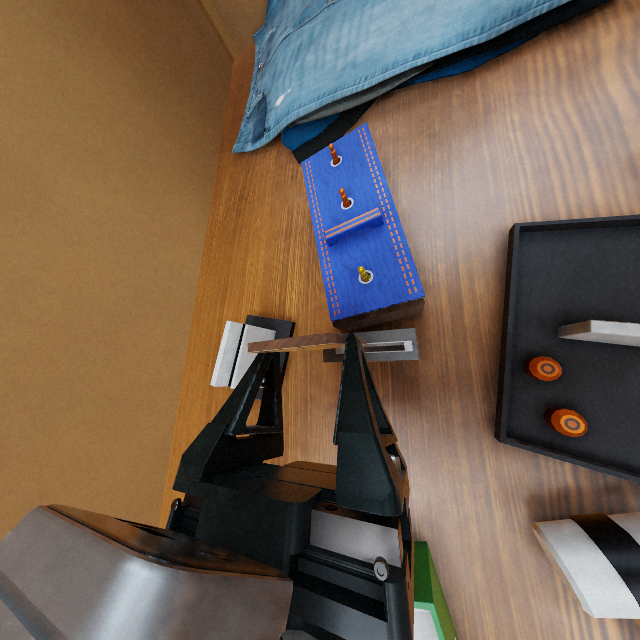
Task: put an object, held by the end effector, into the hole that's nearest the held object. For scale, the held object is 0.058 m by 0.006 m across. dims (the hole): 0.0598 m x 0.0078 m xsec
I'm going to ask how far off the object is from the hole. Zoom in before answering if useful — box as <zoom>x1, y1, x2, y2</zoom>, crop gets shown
<zoom>260, 240, 450, 430</zoom>
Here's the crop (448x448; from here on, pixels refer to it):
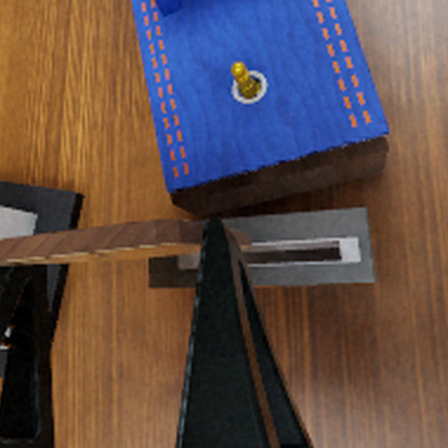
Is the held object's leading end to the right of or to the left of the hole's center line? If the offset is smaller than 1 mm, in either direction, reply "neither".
left
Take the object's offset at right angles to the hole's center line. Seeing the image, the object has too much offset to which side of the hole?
The left
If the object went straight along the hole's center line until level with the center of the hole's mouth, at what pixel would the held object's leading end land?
[186, 247]
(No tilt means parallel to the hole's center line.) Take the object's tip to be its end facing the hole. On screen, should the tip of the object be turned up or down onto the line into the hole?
down
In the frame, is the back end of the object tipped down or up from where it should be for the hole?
down
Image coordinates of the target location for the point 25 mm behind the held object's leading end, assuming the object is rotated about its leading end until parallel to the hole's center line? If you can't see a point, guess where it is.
[164, 242]
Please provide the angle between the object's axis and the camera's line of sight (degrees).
17
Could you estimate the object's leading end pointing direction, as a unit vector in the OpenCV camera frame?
[0.38, 0.12, 0.92]
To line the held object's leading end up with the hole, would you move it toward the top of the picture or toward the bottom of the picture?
down
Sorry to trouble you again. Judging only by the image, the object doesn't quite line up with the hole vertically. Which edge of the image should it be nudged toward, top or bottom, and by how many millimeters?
Bottom, 3.9 mm
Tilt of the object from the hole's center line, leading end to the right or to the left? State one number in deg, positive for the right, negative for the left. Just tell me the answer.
-1
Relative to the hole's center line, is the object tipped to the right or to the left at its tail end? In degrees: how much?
1° right
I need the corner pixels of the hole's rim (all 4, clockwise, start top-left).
[191, 248], [339, 240], [341, 260], [192, 266]
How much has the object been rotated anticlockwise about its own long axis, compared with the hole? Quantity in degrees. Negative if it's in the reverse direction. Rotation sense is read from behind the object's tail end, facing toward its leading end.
2
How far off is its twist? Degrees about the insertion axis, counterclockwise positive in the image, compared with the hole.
+2
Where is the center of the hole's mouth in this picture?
[261, 254]
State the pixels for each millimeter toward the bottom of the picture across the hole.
2.5
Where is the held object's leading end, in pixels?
[185, 247]
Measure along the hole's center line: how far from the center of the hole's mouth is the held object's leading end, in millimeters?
Hard to tell from nearly end-on: probably 0 to 9 mm. A look from the side would help.
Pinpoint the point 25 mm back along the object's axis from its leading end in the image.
[165, 246]
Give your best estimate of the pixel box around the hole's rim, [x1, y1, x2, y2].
[191, 240, 341, 266]
